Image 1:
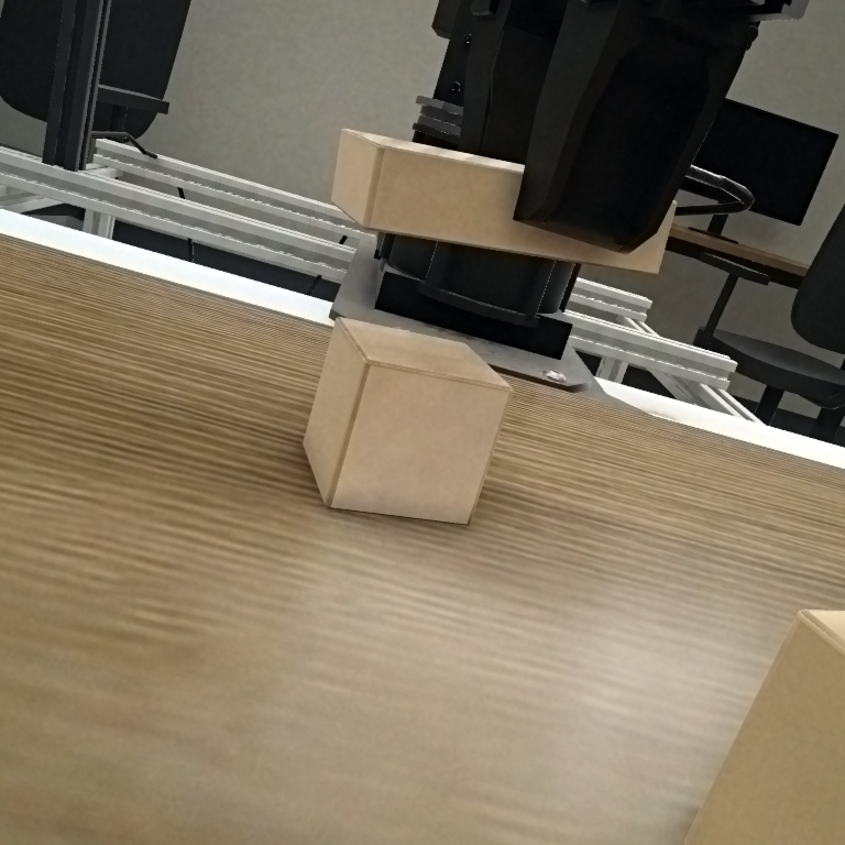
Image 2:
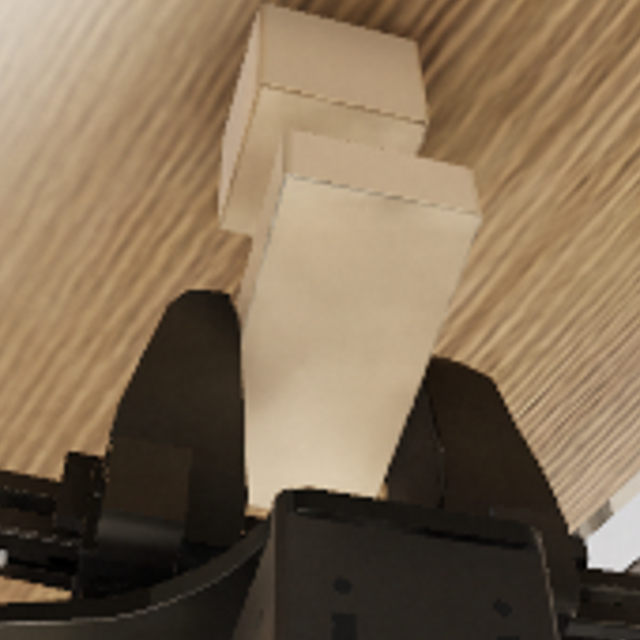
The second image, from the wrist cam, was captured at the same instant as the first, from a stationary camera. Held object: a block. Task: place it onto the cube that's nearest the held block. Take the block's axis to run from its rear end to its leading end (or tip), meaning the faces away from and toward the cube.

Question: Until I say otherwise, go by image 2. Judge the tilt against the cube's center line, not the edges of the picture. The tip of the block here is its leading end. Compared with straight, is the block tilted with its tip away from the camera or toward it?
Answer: It's tilted with its tip away from the camera.

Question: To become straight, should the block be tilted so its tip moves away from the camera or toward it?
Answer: It should be tilted so its tip moves toward the camera.

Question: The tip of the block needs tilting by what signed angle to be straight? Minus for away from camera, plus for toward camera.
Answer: +5°

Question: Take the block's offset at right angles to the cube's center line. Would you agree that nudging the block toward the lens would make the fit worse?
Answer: No
